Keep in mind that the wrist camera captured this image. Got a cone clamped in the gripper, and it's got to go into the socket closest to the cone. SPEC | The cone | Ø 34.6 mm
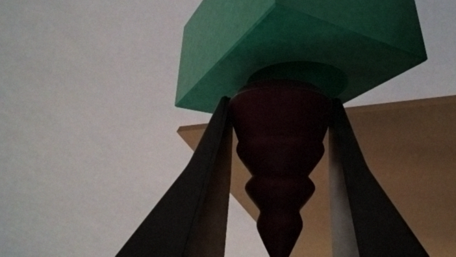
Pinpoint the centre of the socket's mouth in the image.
(297, 85)
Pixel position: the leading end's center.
(281, 91)
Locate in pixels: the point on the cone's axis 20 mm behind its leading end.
(280, 151)
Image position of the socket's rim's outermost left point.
(246, 87)
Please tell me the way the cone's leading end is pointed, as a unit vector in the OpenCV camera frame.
[0.00, -0.91, 0.40]
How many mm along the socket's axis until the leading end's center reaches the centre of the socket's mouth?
4 mm
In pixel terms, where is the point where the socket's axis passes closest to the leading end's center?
(298, 96)
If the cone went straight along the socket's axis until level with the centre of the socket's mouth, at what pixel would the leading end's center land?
(280, 81)
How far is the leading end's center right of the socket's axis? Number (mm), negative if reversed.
-6
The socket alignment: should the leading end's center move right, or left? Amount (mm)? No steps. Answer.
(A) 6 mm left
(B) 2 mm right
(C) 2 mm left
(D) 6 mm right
D
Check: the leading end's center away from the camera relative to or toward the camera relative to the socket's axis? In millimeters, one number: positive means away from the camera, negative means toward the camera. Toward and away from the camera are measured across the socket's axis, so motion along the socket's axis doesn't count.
-4
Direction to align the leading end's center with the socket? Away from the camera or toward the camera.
away
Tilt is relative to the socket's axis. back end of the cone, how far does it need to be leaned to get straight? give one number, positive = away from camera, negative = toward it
-4°
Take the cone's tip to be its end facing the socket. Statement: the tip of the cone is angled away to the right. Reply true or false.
true
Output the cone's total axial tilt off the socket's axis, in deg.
4
